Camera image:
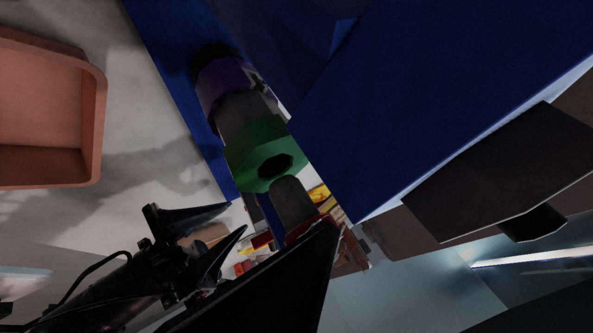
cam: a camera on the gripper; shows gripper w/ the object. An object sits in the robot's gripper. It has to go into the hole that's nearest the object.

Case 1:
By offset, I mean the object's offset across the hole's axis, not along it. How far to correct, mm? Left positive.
-2.0 mm
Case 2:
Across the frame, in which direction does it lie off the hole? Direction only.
left
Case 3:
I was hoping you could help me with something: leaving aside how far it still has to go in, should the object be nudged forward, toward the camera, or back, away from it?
forward
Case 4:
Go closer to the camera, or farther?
Closer.
